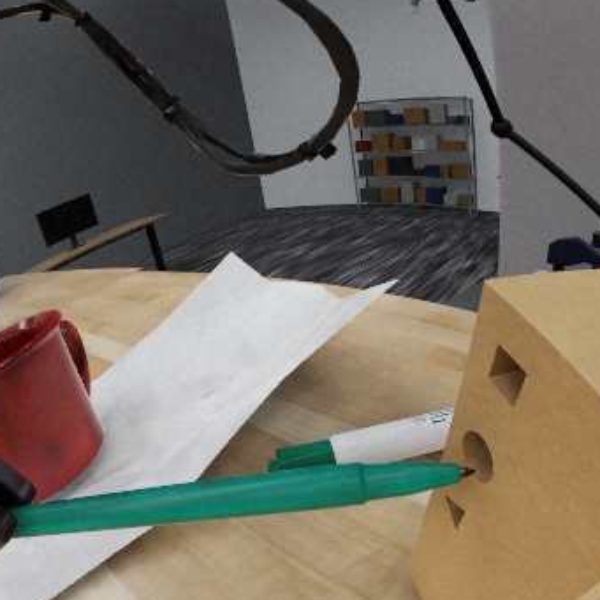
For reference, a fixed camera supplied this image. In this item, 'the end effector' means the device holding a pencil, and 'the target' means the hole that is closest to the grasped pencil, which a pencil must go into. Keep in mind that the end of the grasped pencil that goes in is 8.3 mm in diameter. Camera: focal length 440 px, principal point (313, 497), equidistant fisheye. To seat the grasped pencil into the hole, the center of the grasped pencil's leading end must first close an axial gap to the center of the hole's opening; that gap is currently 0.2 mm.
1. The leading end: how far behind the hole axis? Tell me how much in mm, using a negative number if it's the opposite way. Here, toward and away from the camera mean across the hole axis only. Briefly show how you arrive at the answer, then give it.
Leading end at (474, 471), hole at (477, 457)
Gap along the axis ≈ 0.2 mm
Pushed straight in, it lands at (475, 471)
Its miss has a component of 6.0 px away from the viewer
Scale that way ≈ 2.55 px/mm
Offset = 6.0 / 2.55 = 2.4 mm
So: 2.4
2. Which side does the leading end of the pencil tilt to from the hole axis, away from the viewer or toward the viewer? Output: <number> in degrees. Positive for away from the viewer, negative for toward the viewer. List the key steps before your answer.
If it were straight, the pencil would be seen about 62° from end-on
It's seen about 79° from end-on
Its rear end leans 79 - 62 = 17° away from the viewer, so its leading end points toward the viewer
So: -17
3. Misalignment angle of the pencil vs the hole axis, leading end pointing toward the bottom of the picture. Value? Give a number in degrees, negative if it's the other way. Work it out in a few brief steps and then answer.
Leading end at (474, 471)
50 mm back along its center line: (220, 499)
If it were straight, that would be at (213, 563)
The difference has a component of 62.6 px toward the top of the picture
At about 5.41 px/mm, that's 62.6 / 5.41 = 11.6 mm
Its rear end leans asin(11.6 / 50) = 13° that way, so its leading end points toward the bottom of the picture
So: 13
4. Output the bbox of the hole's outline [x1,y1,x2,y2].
[462, 430, 493, 483]
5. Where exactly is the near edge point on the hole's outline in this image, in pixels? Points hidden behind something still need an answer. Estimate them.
(490, 452)
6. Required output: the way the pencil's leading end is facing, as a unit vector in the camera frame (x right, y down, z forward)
[0.98, -0.10, -0.18]
